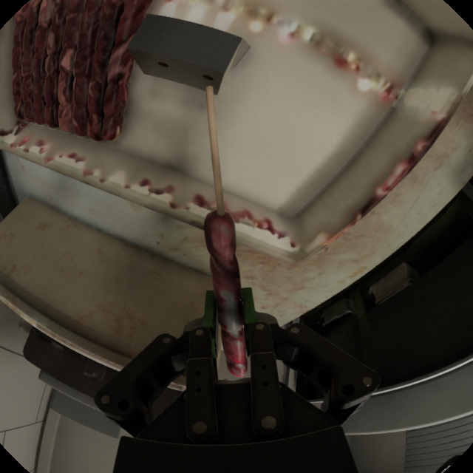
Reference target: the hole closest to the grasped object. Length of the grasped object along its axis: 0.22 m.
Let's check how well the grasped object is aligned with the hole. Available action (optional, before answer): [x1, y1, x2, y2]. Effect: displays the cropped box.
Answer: [140, 60, 240, 160]
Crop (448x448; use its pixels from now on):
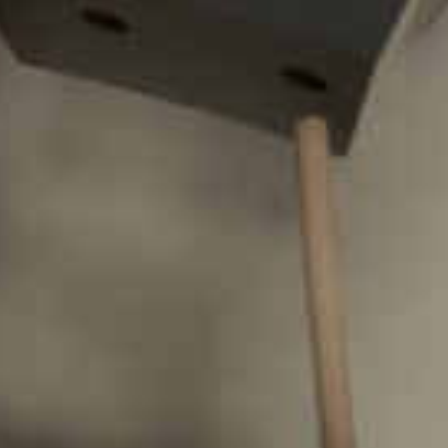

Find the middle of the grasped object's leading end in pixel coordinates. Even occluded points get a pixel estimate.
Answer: (309, 121)

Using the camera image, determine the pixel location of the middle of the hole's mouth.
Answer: (305, 79)

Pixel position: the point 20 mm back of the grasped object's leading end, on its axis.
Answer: (321, 272)

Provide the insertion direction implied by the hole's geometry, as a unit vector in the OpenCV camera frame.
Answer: [0.36, -0.89, -0.27]

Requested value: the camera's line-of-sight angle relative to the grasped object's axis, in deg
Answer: 69

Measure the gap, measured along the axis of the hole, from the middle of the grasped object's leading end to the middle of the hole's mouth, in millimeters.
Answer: 2

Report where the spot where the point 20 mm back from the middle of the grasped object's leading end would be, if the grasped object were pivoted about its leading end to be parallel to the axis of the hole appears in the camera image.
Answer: (246, 264)

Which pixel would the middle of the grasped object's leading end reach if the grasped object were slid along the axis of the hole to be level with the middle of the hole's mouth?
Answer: (316, 104)

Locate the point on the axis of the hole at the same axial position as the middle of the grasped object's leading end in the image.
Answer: (296, 97)

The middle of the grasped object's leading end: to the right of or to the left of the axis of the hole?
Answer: Right

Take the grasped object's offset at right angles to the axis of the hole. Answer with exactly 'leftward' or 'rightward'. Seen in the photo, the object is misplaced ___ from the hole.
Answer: rightward

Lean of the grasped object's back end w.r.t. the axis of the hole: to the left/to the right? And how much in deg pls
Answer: 26 deg right

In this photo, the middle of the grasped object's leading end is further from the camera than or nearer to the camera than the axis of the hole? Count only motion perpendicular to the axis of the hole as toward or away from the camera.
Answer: Further

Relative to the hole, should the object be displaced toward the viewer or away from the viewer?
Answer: Toward the viewer
